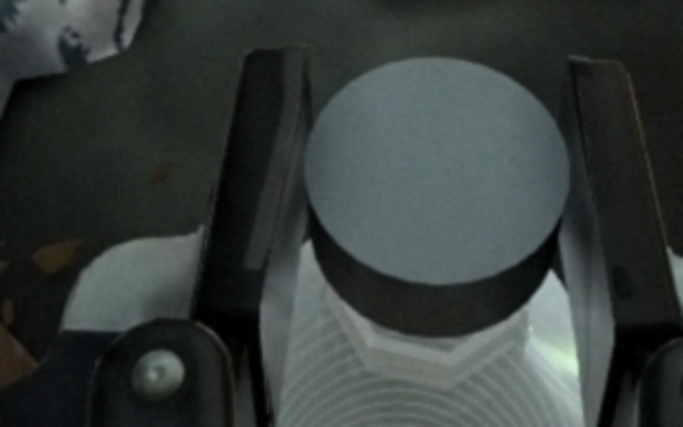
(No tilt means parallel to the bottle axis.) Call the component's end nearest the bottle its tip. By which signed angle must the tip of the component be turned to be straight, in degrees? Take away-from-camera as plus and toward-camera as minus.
+6°

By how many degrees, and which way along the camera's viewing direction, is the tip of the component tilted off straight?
6° toward the camera

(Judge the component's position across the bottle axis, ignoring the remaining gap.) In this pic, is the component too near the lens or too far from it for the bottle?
Too far

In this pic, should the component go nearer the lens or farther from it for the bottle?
Nearer

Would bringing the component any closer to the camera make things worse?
No
